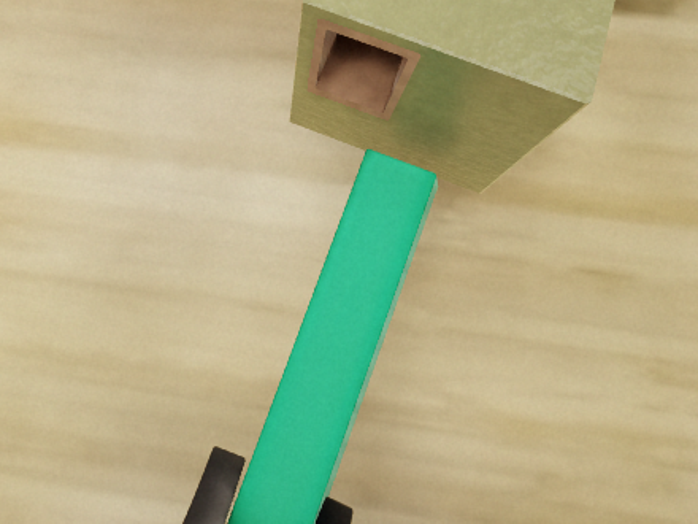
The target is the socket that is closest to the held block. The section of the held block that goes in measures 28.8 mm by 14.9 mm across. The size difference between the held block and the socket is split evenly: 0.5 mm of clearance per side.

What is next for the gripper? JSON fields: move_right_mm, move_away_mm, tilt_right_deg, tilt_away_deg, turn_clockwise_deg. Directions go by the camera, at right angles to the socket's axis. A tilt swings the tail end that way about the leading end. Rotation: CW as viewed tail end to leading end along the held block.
{"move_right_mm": -15.7, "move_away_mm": -20.0, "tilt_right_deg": 1, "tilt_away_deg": -14, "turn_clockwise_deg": 10}
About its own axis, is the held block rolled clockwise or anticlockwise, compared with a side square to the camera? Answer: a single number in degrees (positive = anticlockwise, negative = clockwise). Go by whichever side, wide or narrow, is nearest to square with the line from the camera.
5
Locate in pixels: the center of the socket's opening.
[357, 74]
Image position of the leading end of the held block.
[405, 167]
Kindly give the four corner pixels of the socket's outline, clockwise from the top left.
[326, 28], [408, 58], [383, 113], [315, 88]
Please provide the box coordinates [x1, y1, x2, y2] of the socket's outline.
[315, 28, 408, 113]
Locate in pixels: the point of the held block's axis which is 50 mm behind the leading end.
[323, 394]
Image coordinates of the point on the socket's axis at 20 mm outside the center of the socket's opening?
[322, 165]
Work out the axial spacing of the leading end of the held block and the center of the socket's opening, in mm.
8.2 mm
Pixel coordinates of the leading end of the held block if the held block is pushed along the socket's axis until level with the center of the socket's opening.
[416, 133]
